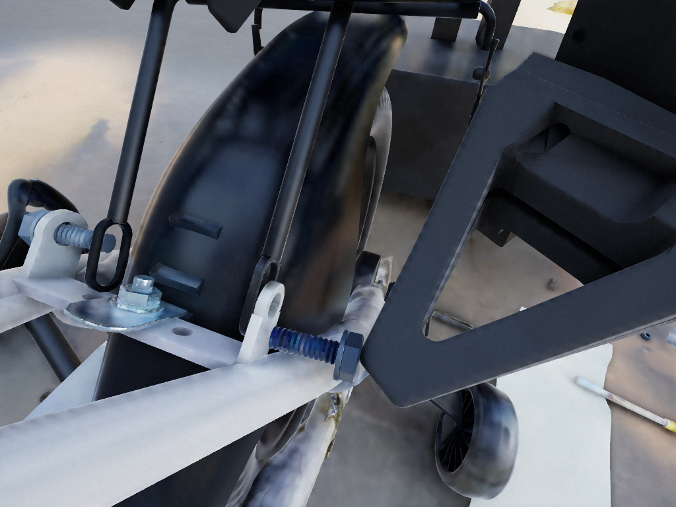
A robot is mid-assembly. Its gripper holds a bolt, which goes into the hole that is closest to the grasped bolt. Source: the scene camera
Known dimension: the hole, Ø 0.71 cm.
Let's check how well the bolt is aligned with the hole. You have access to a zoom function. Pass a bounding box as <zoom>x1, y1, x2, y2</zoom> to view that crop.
<zoom>220, 230, 410, 420</zoom>
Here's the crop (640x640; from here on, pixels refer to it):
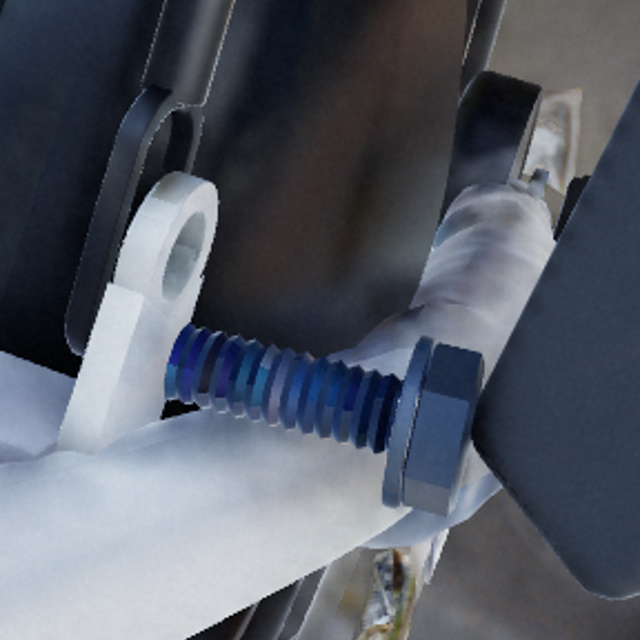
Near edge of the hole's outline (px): (170, 249)
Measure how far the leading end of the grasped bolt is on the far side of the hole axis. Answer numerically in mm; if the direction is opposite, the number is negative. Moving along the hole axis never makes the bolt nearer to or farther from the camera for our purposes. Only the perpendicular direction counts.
-1
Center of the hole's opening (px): (184, 256)
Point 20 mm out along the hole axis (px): (432, 337)
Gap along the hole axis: 3 mm
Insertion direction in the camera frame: [-0.95, -0.27, 0.18]
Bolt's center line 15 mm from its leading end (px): (375, 411)
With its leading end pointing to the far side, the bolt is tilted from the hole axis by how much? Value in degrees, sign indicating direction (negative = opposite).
-0.2
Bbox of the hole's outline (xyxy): [162, 211, 205, 301]
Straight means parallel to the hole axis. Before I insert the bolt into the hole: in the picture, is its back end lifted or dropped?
Lifted
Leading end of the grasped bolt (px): (179, 361)
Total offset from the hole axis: 7 mm
